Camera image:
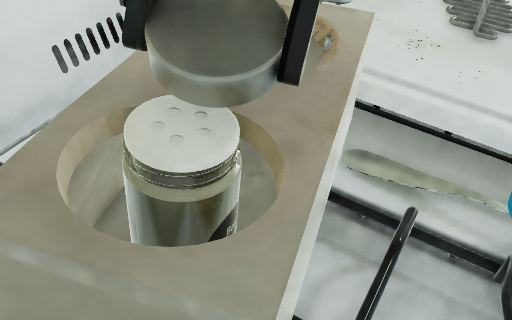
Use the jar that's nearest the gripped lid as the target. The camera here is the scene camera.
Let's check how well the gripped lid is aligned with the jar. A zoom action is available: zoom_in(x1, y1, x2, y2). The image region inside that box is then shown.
zoom_in(50, 0, 350, 300)
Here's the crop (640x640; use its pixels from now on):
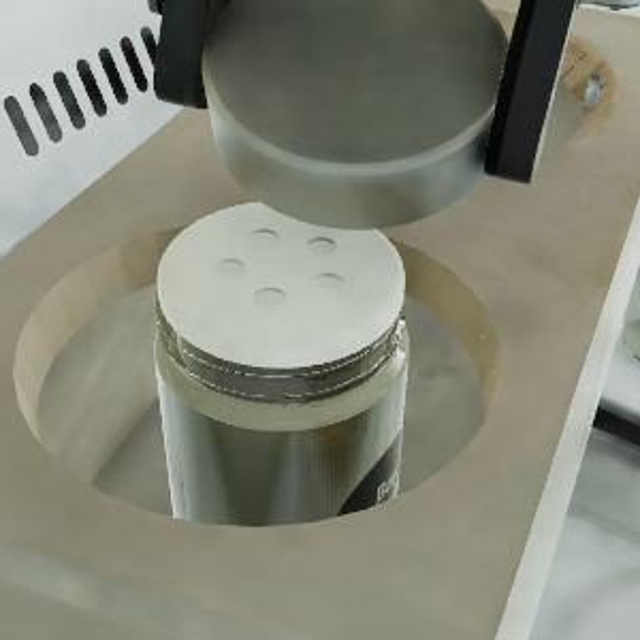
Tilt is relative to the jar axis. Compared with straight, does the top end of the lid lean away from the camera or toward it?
toward
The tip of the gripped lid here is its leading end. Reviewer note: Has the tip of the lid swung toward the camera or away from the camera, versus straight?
The tip has swung 16° away from the camera.
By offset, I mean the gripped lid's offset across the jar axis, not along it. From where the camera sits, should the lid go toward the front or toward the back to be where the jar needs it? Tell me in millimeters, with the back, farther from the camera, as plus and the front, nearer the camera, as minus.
-8.1 mm
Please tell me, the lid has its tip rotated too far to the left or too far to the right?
Too far to the right.
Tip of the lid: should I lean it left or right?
Left.
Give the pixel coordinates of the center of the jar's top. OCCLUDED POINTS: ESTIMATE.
(282, 265)
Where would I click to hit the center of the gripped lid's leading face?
(360, 117)
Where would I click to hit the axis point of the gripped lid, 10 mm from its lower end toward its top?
(358, 69)
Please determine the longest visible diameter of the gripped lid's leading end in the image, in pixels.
290 px
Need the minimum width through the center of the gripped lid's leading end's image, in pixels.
212 px
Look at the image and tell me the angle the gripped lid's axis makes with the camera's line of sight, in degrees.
44°
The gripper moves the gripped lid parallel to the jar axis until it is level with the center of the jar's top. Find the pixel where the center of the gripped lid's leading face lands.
(356, 237)
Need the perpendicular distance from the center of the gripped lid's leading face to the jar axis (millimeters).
14.4 mm
